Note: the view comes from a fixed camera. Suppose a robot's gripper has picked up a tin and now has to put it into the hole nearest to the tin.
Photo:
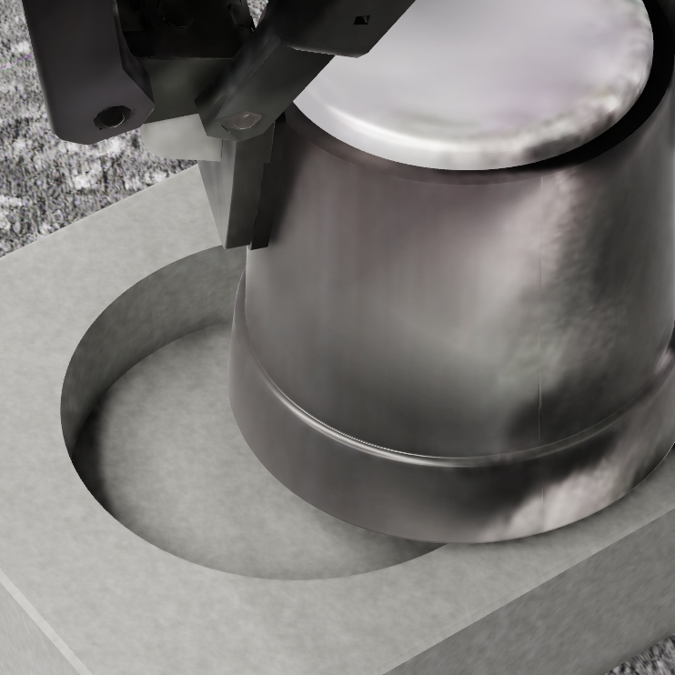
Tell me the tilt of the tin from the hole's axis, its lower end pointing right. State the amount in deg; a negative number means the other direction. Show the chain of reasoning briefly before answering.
Lower end at (458, 376)
50 mm back along its center line: (465, 141)
If it were straight, that would be at (465, 141)
The difference has a component of 0.4 px right
At about 6.64 px/mm, that's 0.4 / 6.64 = 0.1 mm
Its tail end leans asin(0.1 / 50) = 0° that way
Answer: 0
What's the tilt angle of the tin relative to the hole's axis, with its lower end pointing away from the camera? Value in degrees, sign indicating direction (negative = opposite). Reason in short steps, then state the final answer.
If it were straight, the tin would be seen about 45° from end-on
It's seen about 45° from end-on
Its tail end leans 45 - 45 = 0°
Answer: 0
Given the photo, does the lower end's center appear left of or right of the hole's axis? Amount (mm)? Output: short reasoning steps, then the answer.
Lower end at (458, 376), hole at (304, 397)
Gap along the axis ≈ 0.3 mm
Pushed straight in, it lands at (458, 377)
Its miss has a component of 153.9 px right
Scale that way ≈ 6.17 px/mm
Offset = 153.9 / 6.17 = 24.9 mm
Answer: Right, 24.9 mm
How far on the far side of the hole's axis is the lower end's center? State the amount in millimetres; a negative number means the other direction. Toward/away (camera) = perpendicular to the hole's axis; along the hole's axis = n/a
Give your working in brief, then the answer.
Lower end at (458, 376), hole at (304, 397)
Gap along the axis ≈ 0.3 mm
Pushed straight in, it lands at (458, 377)
Its miss has a component of 20.7 px away from the camera
Scale that way ≈ 4.35 px/mm
Offset = 20.7 / 4.35 = 4.8 mm
Answer: 4.8
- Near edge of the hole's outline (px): (299, 581)
